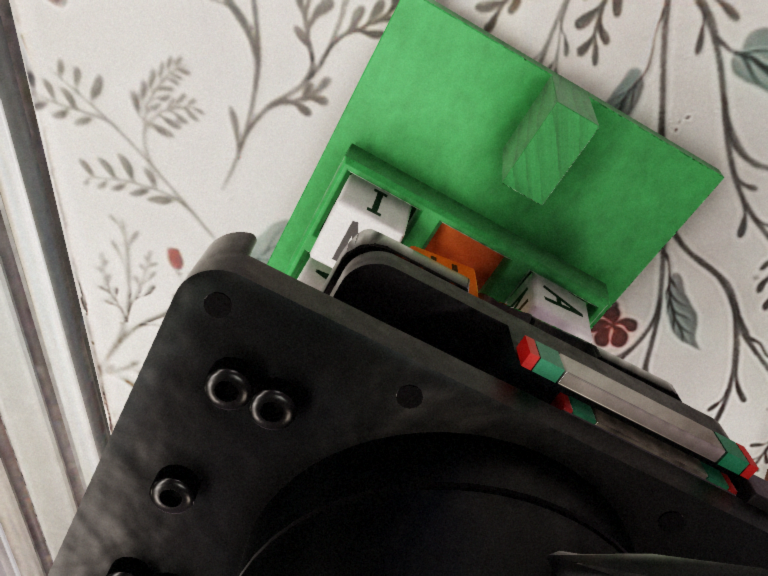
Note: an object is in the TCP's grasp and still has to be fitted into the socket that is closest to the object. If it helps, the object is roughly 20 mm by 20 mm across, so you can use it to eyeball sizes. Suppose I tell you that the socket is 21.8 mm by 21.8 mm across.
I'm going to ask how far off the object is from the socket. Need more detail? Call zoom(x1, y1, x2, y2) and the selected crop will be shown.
zoom(290, 140, 550, 400)
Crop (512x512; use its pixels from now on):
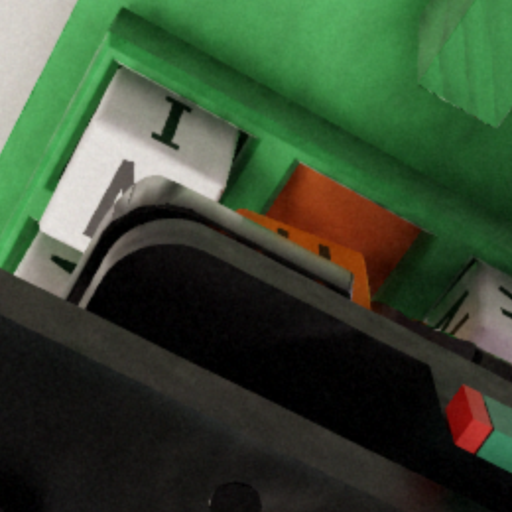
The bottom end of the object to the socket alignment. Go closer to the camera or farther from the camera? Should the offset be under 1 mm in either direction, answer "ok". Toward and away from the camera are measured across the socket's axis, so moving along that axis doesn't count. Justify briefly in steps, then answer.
Leading end at [274, 286], socket at [325, 258]
Gap along the axis ≈ 7.9 mm
Pushed straight in, it lands at [279, 259]
Its miss has a component of 7.8 px farther from the camera
Scale that way ≈ 5.81 px/mm
Offset = 7.8 / 5.81 = 1.3 mm
=> closer
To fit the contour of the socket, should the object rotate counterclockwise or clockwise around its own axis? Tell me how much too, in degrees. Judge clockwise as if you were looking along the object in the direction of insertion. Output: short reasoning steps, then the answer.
Across its leading end, its midline runs from [210, 262] to [338, 310]
Matched to the socket, that would run from [214, 255] to [334, 317]
So it's rolled about 7° counterclockwise
=> 7 degrees clockwise
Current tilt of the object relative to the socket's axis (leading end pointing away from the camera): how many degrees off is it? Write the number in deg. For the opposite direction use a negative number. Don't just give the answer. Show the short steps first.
Leading end at [274, 286]
10 mm back along its center line: [275, 318]
If it were straight, that would be at [268, 323]
The difference has a component of 6.3 px closer to the camera
At about 6.08 px/mm, that's 6.3 / 6.08 = 1.0 mm
Its tail end leans asin(1.0 / 10) = 6° that way, so its leading end points farther from the camera
=> +6
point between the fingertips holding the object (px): [276, 314]
